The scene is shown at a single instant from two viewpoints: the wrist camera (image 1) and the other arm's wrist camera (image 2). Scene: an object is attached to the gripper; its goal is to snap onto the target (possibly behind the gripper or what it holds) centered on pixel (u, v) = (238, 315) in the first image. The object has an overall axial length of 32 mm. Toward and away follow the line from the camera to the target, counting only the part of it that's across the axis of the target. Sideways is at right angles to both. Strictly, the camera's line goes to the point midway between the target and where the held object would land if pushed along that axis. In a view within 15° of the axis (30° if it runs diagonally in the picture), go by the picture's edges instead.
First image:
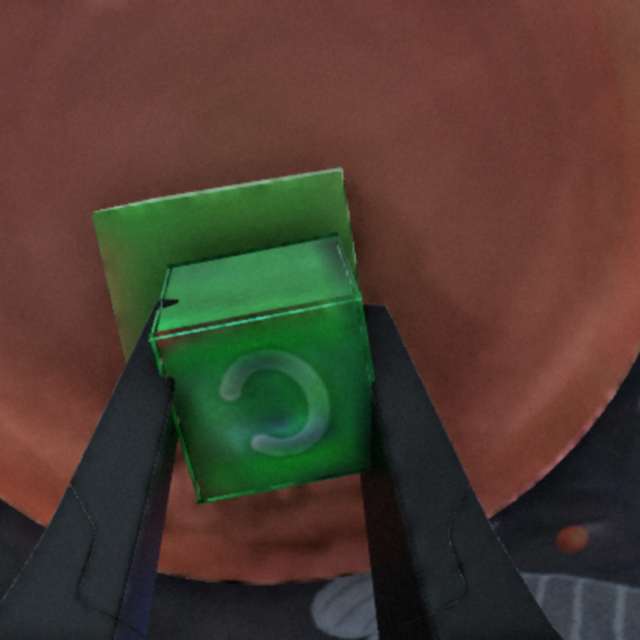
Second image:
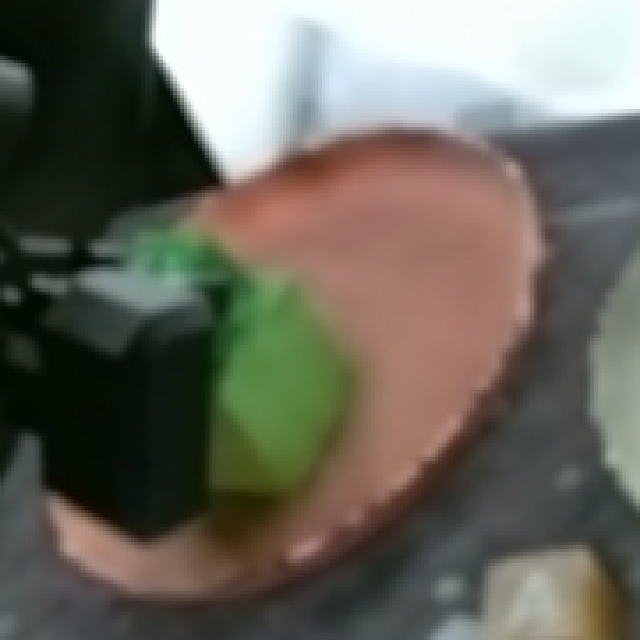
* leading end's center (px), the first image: [269, 323]
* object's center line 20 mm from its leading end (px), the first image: [272, 371]
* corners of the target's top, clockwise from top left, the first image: [88, 211], [342, 170], [379, 413], [144, 447]
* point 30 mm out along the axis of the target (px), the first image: [216, 359]
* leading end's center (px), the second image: [205, 325]
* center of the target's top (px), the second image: [201, 333]
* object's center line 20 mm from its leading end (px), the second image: [172, 294]
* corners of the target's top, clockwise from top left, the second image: [185, 273], [291, 273], [220, 399], [115, 394]
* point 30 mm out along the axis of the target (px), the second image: [155, 272]
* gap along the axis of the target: 0.56 cm
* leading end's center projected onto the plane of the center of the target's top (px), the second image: [213, 336]
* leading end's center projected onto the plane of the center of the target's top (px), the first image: [271, 316]
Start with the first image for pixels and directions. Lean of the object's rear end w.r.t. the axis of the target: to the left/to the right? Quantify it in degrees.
6 deg right
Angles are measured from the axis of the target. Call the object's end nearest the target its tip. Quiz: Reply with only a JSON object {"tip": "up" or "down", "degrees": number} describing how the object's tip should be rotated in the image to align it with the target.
{"tip": "down", "degrees": 10}
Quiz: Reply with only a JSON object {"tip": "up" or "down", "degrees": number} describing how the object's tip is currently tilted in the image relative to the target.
{"tip": "up", "degrees": 10}
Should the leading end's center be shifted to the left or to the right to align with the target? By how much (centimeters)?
0.66 cm left
